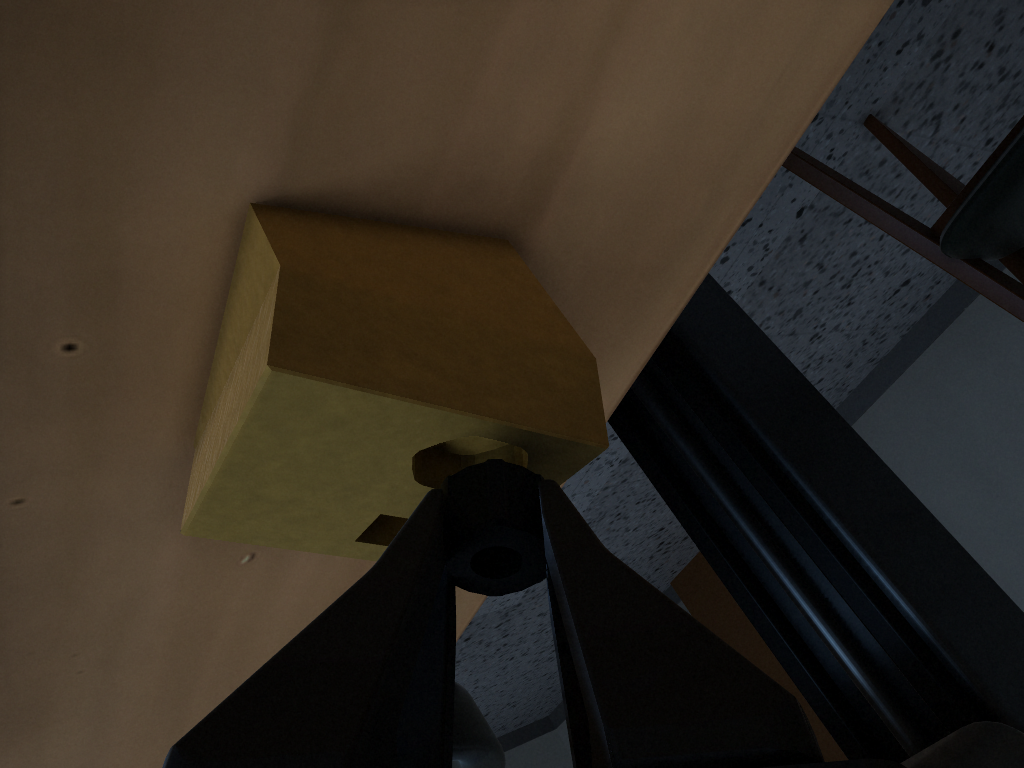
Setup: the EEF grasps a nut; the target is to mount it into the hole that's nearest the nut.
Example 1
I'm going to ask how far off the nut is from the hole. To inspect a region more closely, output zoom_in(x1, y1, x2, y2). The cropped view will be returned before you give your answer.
zoom_in(380, 390, 640, 650)
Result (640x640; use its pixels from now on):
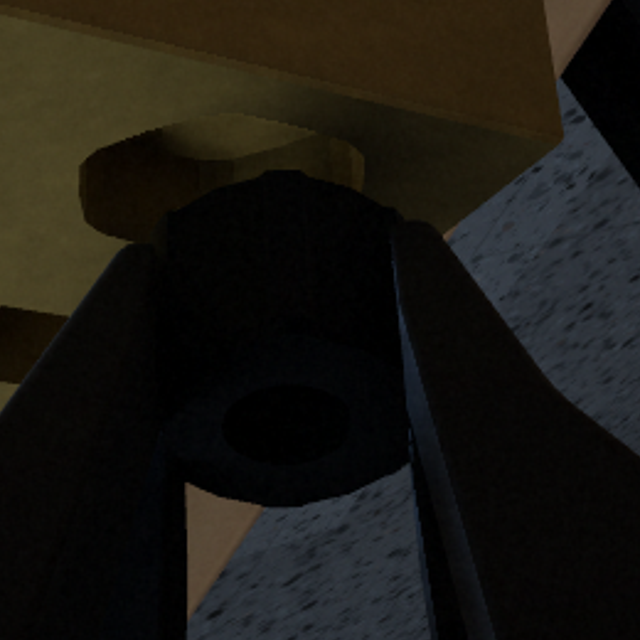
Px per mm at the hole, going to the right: 12.3
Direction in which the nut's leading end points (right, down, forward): [-0.05, -0.65, 0.76]
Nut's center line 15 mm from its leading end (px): (286, 416)
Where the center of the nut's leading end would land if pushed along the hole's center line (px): (274, 167)
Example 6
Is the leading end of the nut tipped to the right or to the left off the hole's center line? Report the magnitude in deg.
Right, 0.6°
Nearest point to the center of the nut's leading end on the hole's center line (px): (225, 279)
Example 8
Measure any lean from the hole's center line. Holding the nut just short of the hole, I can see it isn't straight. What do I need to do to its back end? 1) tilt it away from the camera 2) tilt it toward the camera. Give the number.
1
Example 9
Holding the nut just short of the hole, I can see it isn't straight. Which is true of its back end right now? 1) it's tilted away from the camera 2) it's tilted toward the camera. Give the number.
2
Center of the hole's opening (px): (221, 189)
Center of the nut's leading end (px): (279, 258)
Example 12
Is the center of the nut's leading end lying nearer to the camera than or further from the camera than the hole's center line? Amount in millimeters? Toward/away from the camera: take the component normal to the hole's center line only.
Nearer, 3.4 mm
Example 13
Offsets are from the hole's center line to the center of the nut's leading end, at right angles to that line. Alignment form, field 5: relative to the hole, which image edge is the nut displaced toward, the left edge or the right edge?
Right edge
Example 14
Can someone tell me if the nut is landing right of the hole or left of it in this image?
It's landing right of it.
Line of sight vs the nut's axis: 48.7°
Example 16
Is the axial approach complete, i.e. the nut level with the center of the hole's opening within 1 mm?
No
